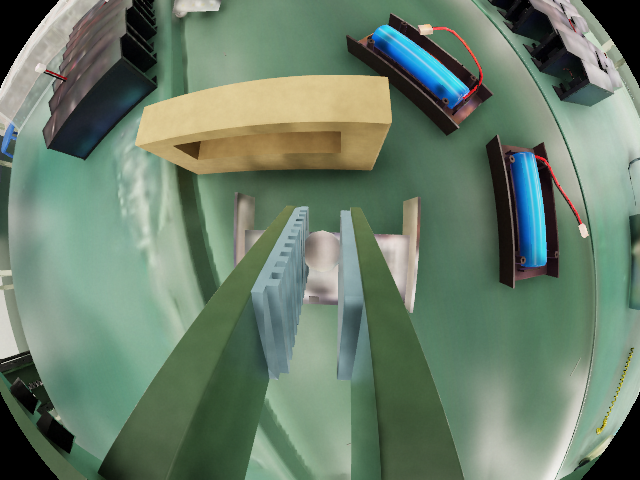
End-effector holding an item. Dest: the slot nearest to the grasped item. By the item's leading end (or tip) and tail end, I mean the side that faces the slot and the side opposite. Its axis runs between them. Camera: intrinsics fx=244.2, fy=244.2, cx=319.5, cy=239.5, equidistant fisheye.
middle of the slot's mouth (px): [254, 145]
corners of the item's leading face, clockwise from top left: [234, 192], [420, 196], [405, 201], [252, 197]
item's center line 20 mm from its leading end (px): [325, 246]
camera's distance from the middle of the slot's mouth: 10.6 cm
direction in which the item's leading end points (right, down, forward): [0.03, -1.00, -0.07]
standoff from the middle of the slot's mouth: 21 mm
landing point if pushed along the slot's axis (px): [328, 146]
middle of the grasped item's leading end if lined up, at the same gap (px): [250, 193]

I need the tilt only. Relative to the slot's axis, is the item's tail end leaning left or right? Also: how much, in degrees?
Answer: right, 1 degree

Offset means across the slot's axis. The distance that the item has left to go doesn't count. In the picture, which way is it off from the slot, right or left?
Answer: right

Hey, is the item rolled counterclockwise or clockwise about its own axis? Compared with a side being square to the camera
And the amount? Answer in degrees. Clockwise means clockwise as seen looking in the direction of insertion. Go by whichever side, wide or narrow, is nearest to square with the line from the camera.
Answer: counterclockwise, 3 degrees

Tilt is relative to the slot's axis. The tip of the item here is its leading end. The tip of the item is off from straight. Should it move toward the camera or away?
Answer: away

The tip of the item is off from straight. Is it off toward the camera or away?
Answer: toward
